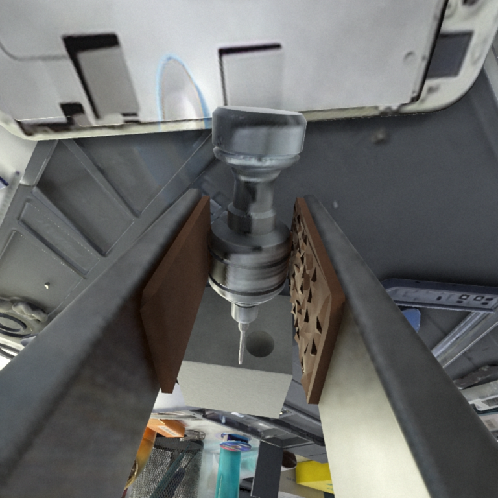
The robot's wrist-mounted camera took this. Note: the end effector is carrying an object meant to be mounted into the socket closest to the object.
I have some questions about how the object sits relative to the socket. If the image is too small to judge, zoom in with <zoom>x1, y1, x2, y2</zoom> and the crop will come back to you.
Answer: <zoom>110, 268, 340, 498</zoom>
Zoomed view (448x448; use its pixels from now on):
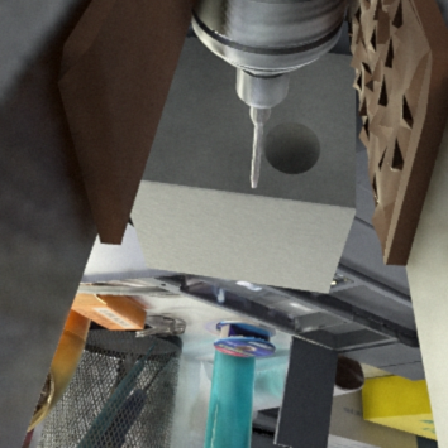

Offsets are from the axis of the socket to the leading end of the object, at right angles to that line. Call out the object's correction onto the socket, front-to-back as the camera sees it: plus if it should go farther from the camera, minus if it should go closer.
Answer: +18.3 mm

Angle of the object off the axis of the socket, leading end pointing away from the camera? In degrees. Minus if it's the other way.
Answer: -12

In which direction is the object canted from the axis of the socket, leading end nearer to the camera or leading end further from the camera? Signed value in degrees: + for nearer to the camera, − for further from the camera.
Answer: 12

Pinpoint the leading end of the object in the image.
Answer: [254, 186]

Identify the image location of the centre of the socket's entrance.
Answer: [291, 147]

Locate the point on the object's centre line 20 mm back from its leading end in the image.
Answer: [259, 118]

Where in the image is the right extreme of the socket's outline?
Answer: [320, 150]

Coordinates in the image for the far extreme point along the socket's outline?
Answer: [293, 121]

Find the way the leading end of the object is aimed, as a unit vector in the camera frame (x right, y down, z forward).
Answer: [-0.07, 0.86, 0.50]

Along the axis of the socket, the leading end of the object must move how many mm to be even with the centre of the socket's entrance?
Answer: 14.9 mm

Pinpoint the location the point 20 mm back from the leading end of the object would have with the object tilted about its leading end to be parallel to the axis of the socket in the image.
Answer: [256, 136]

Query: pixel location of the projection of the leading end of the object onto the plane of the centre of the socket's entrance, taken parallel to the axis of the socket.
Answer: [252, 217]

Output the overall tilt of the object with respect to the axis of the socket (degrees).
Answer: 12

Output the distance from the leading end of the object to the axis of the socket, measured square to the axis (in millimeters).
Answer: 19.8
